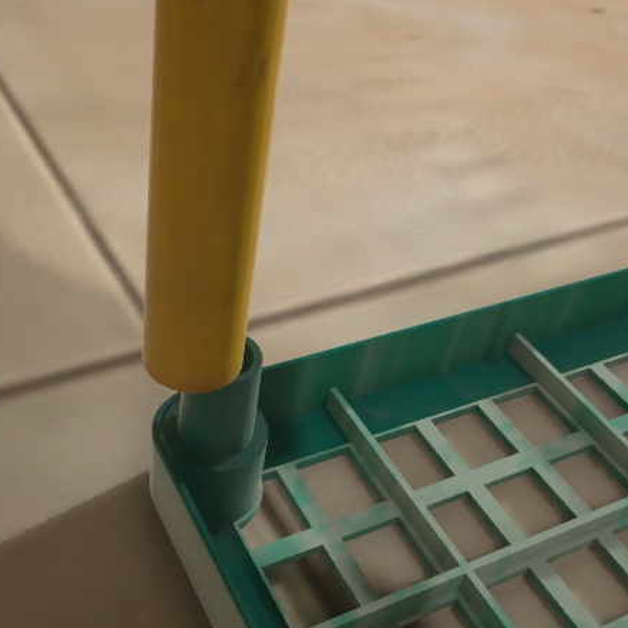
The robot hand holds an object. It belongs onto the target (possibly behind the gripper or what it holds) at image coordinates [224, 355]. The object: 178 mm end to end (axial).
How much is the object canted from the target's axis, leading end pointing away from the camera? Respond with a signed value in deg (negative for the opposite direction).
-1.9
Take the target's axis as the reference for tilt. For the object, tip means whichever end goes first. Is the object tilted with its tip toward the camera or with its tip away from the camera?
It's tilted 1.9° with its tip toward the camera.
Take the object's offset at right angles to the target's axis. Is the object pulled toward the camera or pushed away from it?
pulled
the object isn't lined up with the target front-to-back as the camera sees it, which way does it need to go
back, away from the camera
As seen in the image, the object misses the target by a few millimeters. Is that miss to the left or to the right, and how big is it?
To the left, 6 mm
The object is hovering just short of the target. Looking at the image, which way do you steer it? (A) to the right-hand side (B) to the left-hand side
A
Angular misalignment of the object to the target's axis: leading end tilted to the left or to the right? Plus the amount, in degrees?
right, 0.3 degrees
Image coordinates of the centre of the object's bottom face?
(192, 358)
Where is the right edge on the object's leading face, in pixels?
(242, 363)
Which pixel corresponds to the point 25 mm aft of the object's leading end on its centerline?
(201, 253)
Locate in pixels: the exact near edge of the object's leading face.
(188, 393)
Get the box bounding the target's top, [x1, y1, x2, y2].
[185, 329, 262, 383]
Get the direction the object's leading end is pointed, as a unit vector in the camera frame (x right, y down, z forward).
[-0.09, 0.79, 0.61]
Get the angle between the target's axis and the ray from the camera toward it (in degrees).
46.4 degrees
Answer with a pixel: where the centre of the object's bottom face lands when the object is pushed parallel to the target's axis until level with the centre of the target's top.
(191, 367)
